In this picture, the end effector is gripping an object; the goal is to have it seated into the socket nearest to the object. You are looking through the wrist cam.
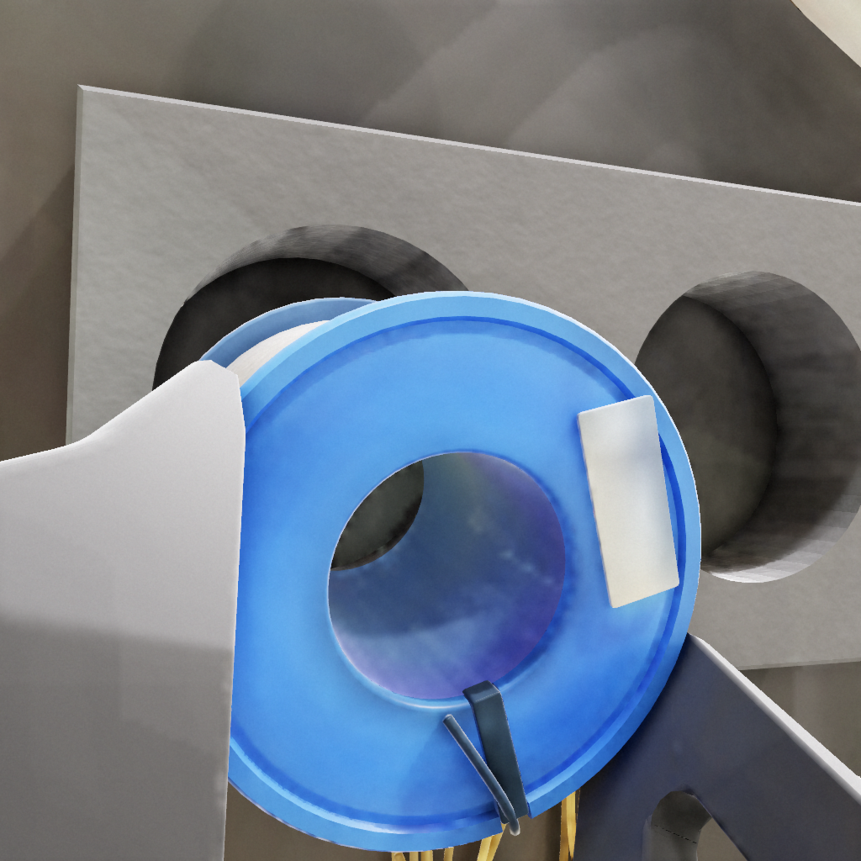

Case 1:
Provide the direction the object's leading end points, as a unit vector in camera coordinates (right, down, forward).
[-0.33, -0.15, 0.93]
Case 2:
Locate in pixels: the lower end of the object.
[340, 485]
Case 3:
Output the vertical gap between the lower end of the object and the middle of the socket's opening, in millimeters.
12
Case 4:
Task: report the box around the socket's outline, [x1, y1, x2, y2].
[151, 224, 512, 596]
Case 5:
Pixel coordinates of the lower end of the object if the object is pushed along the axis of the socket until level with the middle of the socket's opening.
[317, 481]
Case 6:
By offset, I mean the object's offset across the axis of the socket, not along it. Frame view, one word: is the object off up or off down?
down
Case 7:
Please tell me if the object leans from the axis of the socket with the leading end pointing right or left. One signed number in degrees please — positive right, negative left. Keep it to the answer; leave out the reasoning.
1
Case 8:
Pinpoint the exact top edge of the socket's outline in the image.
[345, 224]
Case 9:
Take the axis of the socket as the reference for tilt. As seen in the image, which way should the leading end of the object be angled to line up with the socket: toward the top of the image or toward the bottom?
bottom
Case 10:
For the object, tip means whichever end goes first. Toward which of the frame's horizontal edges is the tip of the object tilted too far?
Toward the top edge
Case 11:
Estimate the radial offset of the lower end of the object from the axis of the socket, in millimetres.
11
